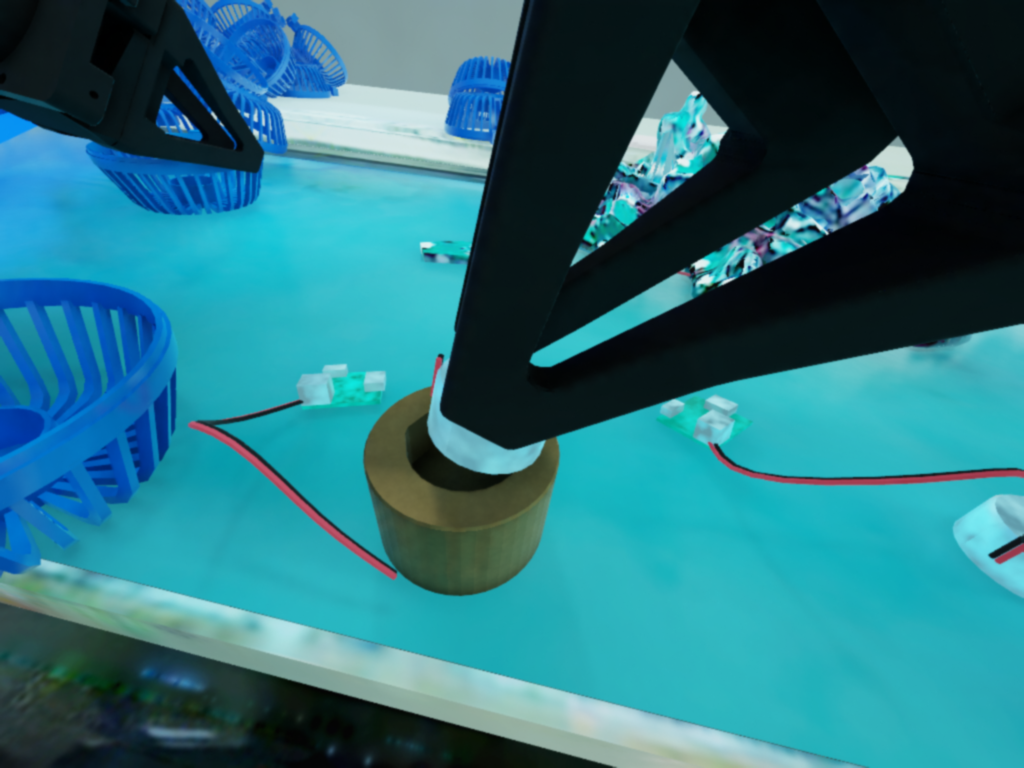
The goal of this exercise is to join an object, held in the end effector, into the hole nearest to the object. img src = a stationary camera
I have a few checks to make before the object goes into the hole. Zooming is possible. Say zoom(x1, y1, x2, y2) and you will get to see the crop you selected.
zoom(360, 310, 610, 560)
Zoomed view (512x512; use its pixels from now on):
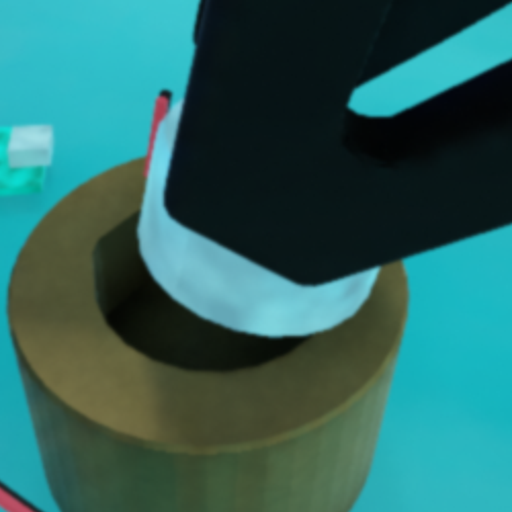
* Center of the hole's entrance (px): x=214, y=269
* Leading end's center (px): x=258, y=243
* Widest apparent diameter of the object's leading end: 240 px
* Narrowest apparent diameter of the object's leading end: 159 px
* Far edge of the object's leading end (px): x=257, y=172
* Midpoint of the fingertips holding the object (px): x=242, y=150
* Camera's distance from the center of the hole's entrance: 8.4 cm
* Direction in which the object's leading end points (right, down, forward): [-0.26, 0.80, 0.55]
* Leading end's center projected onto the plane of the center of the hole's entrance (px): x=257, y=267

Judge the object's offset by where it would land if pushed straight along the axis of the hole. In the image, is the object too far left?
No

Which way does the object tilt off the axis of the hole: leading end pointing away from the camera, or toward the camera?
Toward

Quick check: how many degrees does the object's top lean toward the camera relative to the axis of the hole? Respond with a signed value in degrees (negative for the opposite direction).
-4

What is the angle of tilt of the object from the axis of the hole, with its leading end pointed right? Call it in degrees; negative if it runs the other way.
-11
